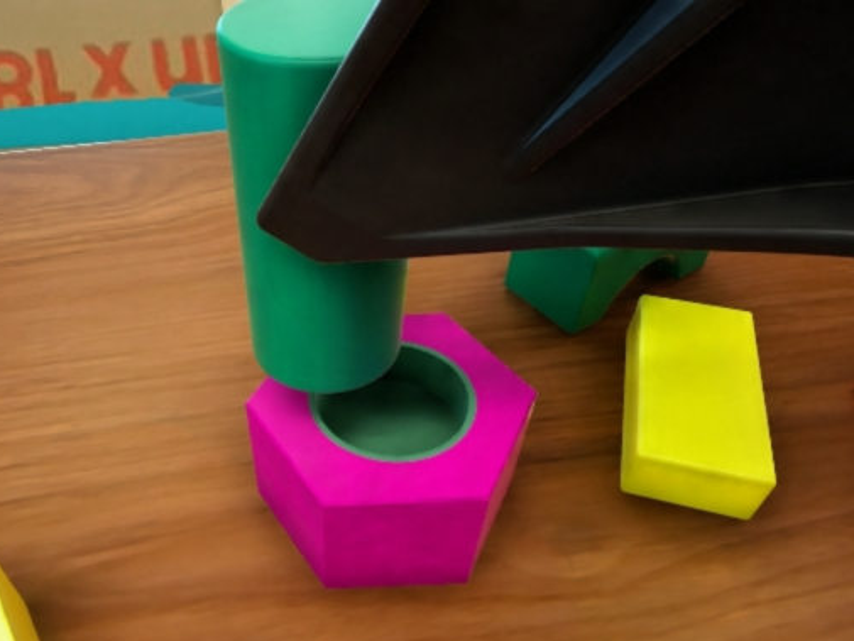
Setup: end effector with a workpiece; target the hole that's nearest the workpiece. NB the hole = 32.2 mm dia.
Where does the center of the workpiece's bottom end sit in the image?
(326, 342)
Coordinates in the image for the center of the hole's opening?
(391, 396)
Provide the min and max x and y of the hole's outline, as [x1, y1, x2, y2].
[315, 344, 469, 455]
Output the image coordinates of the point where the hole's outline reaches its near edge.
(392, 456)
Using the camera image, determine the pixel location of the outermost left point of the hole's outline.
(315, 394)
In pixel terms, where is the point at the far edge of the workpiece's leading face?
(330, 295)
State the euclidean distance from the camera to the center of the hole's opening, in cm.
14.8 cm
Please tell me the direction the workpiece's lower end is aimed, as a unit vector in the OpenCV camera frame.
[0.03, 0.67, 0.74]
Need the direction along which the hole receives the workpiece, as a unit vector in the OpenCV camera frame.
[0.03, 0.68, 0.74]
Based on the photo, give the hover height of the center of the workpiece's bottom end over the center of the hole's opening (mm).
12.2
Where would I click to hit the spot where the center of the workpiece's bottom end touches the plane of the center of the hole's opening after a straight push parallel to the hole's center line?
(327, 384)
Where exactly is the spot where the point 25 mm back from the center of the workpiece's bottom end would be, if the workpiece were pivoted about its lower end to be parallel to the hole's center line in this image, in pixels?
(324, 236)
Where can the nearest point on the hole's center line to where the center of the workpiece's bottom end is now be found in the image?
(395, 354)
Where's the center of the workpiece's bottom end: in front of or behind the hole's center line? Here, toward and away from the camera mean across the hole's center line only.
behind
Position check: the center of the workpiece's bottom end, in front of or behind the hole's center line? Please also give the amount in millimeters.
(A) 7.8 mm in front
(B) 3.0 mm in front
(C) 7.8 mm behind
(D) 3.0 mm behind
D
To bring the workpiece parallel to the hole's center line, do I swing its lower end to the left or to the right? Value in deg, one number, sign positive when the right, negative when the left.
0
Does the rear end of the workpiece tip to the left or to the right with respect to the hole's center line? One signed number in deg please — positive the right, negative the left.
0
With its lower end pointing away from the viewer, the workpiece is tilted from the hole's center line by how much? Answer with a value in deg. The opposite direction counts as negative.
0
